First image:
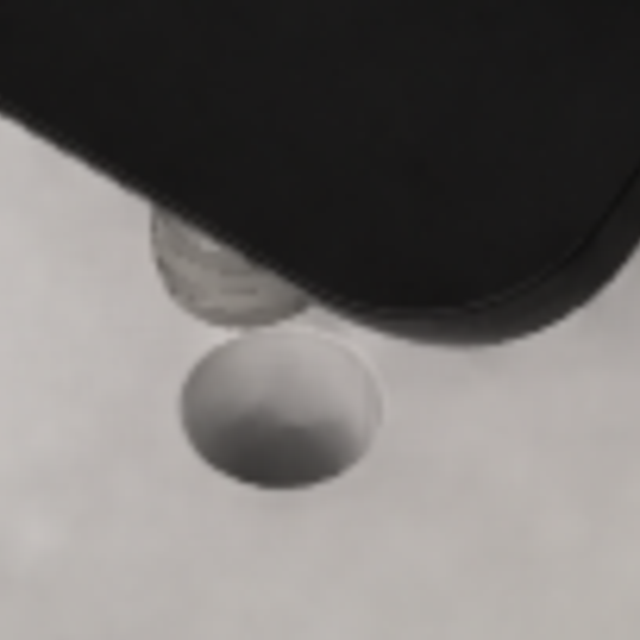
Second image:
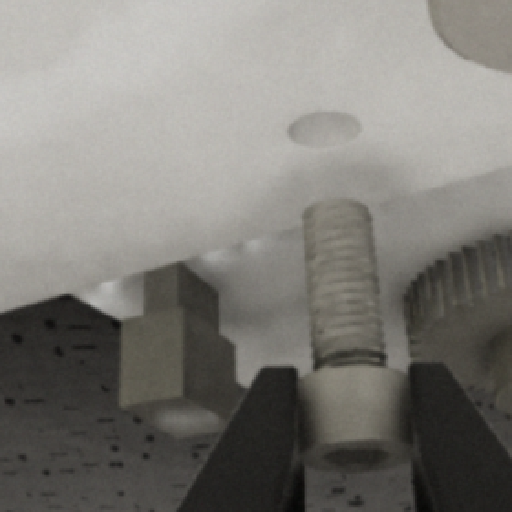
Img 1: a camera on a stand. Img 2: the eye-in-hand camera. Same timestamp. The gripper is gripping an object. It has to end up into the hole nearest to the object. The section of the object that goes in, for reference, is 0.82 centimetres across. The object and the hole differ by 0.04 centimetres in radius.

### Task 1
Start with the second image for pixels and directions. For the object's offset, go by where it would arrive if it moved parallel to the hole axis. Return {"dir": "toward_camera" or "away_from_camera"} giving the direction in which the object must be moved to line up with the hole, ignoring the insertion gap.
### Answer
{"dir": "away_from_camera"}

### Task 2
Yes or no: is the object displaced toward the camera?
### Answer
Yes
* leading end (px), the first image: (244, 256)
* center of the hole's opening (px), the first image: (281, 404)
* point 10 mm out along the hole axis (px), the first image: (282, 269)
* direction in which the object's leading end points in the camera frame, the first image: [0.01, 0.62, 0.78]
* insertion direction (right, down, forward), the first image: [0.01, 0.62, 0.79]
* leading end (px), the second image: (336, 214)
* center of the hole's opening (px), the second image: (324, 131)
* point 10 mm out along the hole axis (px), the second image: (330, 203)
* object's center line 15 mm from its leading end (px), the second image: (347, 336)
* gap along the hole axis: 13 mm
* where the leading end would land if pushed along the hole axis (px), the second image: (329, 123)
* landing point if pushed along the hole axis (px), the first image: (245, 426)
